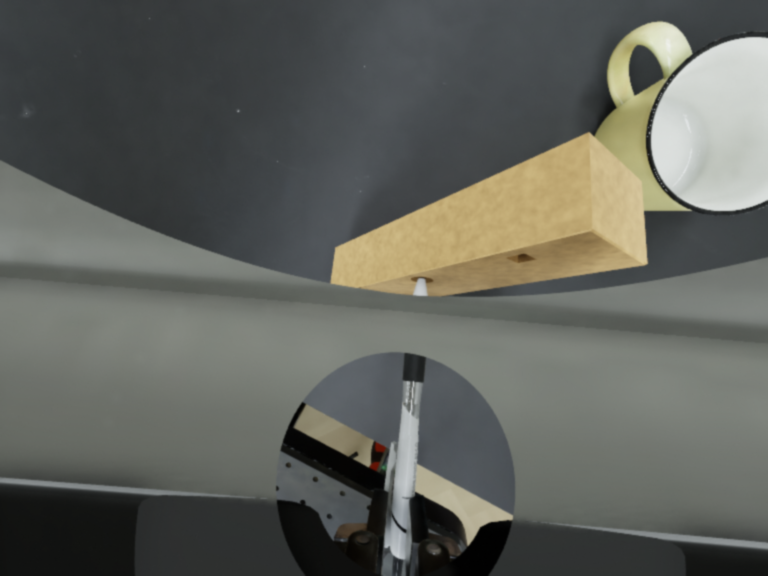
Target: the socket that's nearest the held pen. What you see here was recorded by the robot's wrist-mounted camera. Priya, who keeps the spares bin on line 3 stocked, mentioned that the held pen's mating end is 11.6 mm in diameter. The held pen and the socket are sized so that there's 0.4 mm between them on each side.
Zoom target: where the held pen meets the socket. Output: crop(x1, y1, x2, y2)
crop(380, 250, 480, 350)
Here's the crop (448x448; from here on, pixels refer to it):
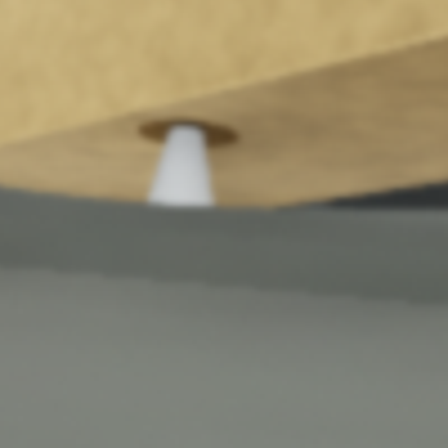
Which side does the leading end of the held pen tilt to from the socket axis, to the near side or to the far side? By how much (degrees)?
1 degree to the near side
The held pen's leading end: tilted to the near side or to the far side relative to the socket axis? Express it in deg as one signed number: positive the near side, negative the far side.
1
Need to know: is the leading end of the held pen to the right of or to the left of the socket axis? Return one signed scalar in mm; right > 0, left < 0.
-0.3
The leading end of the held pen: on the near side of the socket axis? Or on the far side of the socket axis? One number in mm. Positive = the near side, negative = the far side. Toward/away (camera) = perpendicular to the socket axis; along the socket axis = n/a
3.4
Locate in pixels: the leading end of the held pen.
[186, 129]
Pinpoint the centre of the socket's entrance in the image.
[188, 134]
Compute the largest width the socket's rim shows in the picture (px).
102
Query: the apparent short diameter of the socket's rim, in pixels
26
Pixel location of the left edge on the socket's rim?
[137, 130]
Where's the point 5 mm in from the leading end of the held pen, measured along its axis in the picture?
[183, 170]
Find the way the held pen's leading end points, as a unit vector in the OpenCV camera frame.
[0.10, -0.97, 0.21]
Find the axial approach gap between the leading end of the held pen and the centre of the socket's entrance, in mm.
0.3
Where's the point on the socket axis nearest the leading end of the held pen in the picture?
[188, 136]
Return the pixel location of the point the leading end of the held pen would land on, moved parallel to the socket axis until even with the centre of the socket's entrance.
[186, 126]
